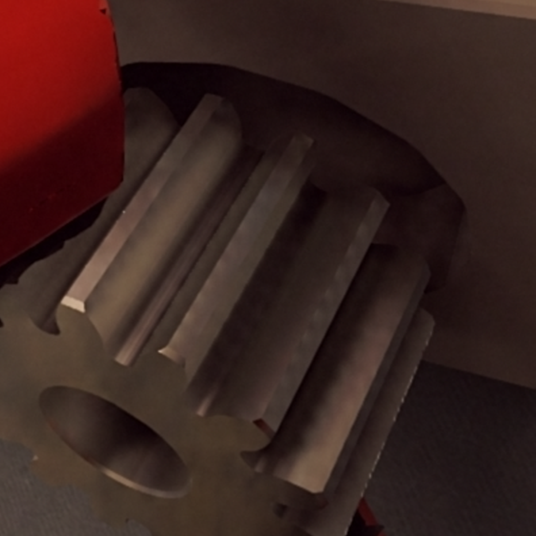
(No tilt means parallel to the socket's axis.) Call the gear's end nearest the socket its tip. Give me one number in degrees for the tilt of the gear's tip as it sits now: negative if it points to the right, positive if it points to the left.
-9°

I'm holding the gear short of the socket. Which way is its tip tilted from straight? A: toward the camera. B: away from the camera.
B

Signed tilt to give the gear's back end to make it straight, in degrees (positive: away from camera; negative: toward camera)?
+8°

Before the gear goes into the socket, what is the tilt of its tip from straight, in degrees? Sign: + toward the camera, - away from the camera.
-8°
